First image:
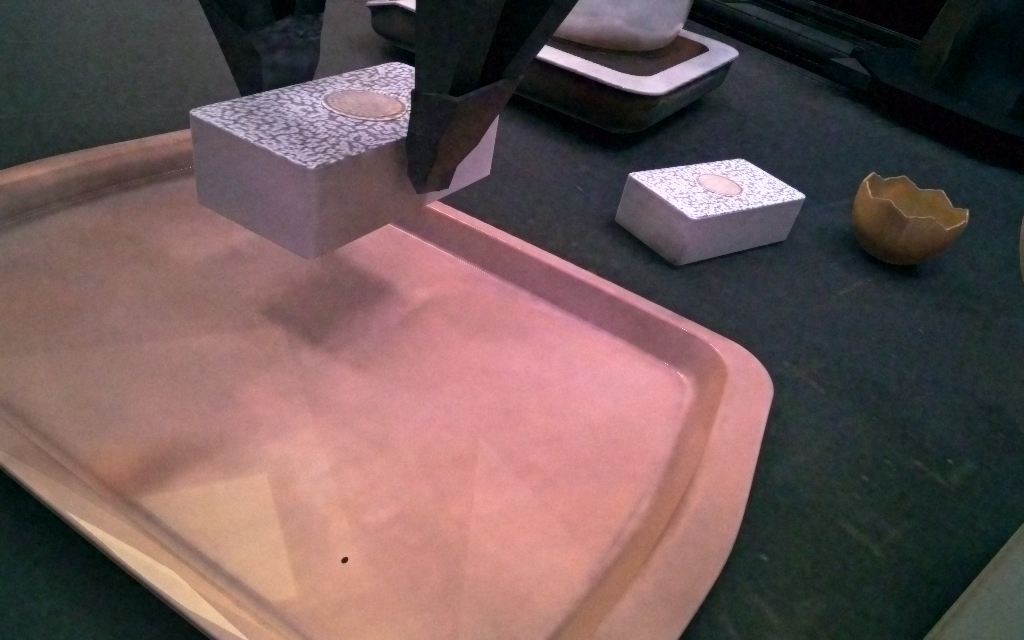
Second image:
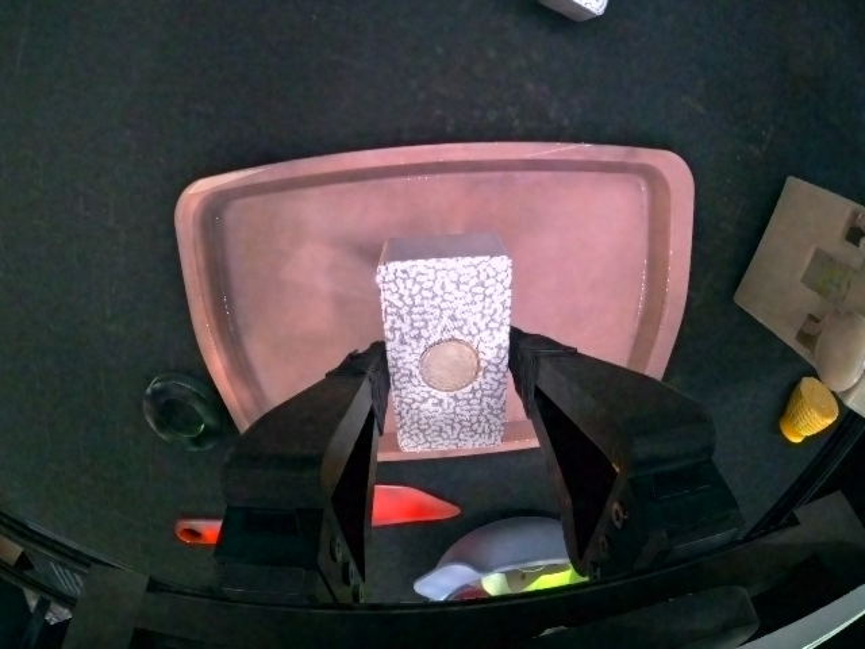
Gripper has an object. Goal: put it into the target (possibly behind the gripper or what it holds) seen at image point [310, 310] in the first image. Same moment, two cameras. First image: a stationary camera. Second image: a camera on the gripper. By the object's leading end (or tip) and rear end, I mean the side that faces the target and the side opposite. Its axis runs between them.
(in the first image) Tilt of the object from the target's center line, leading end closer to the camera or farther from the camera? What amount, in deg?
1° closer
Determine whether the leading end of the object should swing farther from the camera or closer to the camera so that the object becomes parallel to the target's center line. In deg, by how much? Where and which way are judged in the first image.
1° farther
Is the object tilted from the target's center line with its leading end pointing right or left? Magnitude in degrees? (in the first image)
1° right
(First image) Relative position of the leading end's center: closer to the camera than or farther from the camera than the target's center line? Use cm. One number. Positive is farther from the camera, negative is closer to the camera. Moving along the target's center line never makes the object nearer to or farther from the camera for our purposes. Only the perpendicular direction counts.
+1.19
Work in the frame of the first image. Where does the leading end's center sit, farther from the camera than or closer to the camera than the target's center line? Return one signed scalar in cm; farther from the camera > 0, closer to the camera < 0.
+1.19
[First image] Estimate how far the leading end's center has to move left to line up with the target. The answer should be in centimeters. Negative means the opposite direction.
+1.04
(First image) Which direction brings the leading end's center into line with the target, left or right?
Left
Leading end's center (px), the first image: [359, 185]
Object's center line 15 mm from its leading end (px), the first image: [361, 129]
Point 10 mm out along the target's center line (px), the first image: [311, 278]
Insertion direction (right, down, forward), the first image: [-0.19, 0.80, 0.57]
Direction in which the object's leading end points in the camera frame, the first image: [-0.17, 0.81, 0.56]
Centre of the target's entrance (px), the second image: [440, 328]
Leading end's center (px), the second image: [445, 333]
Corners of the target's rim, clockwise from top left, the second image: [175, 199], [678, 167], [631, 421], [254, 453]
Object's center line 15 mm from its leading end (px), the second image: [448, 357]
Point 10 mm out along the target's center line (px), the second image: [442, 340]
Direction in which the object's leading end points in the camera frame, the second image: [-0.03, -0.48, 0.87]
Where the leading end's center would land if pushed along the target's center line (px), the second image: [438, 294]
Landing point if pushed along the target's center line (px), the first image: [351, 287]
